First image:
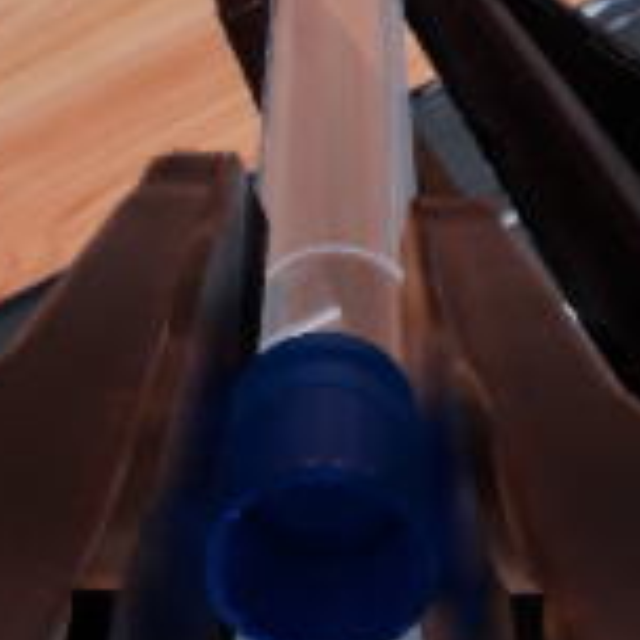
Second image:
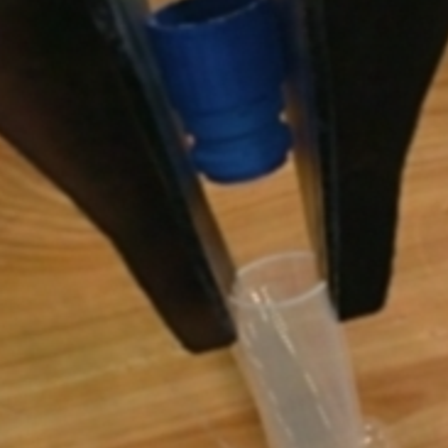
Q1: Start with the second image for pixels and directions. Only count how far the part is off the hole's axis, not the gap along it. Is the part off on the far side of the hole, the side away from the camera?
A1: Yes
